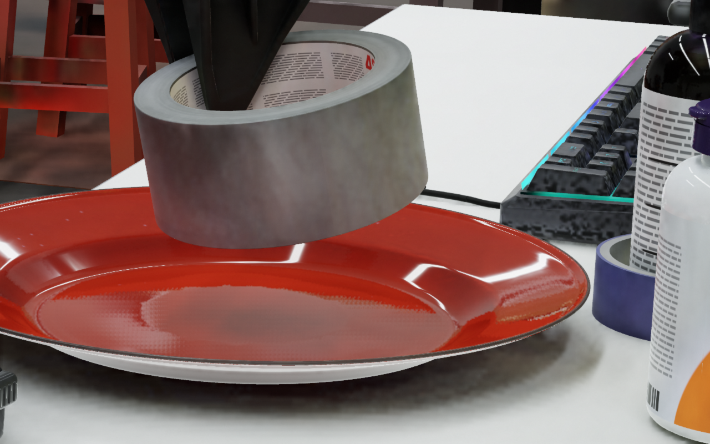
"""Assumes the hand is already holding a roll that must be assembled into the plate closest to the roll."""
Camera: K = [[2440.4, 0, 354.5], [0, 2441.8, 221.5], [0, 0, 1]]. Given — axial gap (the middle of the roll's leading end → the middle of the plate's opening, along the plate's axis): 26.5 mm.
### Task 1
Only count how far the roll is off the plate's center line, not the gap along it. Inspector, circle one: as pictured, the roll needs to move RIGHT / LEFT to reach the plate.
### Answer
Left
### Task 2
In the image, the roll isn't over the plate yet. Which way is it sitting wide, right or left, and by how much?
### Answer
Right, 16.1 mm
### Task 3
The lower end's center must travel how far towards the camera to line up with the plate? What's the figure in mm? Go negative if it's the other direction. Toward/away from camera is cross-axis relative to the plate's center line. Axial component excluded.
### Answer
1.0
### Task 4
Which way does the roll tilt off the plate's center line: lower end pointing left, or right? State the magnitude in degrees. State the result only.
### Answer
right, 11 deg
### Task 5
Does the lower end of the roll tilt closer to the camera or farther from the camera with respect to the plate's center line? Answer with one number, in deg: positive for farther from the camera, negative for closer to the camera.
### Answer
8
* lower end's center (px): (291,194)
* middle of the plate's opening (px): (246,261)
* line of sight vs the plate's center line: 76 deg
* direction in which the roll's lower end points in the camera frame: [0.15, 0.92, 0.36]
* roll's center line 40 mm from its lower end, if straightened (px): (295,89)
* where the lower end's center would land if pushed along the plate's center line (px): (289,262)
